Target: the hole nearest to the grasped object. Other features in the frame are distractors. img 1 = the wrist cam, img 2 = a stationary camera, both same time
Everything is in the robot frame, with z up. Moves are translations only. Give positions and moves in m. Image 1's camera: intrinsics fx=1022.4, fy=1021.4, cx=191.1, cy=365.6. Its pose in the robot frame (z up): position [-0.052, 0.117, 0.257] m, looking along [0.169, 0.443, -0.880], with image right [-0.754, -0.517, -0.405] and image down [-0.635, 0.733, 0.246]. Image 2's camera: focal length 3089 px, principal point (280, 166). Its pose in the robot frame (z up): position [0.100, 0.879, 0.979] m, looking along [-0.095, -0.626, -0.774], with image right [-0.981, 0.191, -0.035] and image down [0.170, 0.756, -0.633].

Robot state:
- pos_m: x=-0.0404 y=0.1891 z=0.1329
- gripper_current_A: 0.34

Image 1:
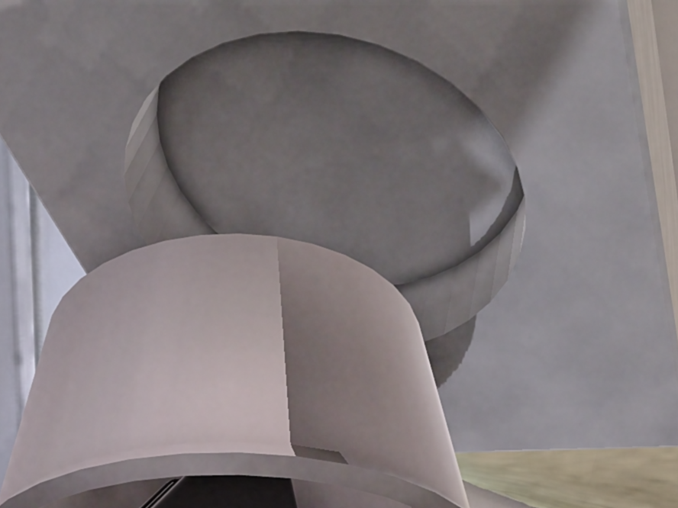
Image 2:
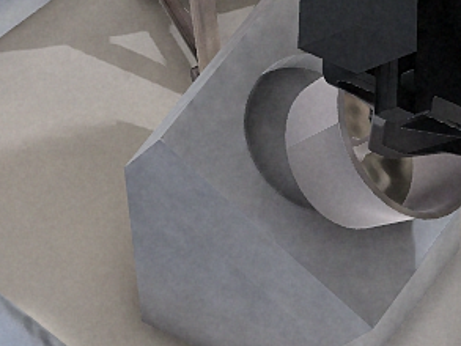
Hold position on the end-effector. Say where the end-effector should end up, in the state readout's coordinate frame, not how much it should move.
x=-0.0404 y=0.1891 z=0.1329

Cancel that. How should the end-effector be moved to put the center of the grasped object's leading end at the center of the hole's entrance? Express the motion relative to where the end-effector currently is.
x=0.0047 y=-0.0218 z=-0.0122

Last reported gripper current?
0.34 A
